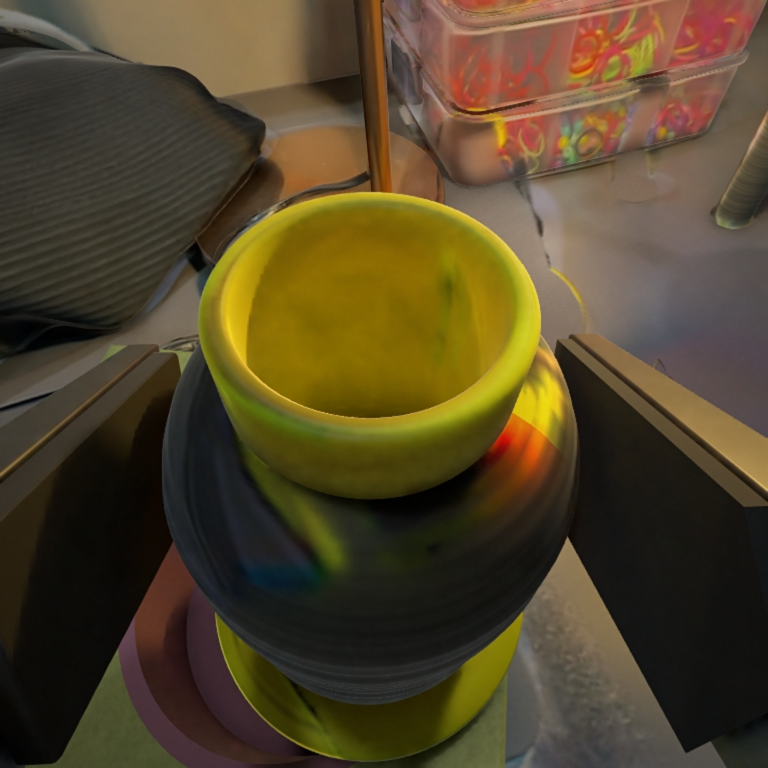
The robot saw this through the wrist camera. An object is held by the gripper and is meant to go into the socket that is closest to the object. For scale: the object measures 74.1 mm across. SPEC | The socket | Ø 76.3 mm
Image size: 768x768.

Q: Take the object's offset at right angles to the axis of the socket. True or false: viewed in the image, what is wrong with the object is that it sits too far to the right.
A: True
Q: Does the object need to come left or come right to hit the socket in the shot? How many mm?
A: Left, 21.6 mm
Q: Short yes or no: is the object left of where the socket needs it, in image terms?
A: No
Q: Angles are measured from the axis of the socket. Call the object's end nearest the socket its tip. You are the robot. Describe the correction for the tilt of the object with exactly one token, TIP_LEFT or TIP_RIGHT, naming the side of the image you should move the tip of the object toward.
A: TIP_RIGHT
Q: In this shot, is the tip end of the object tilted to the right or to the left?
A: It's tilted to the left.
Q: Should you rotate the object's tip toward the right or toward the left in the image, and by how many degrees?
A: Toward the right, 4.3°
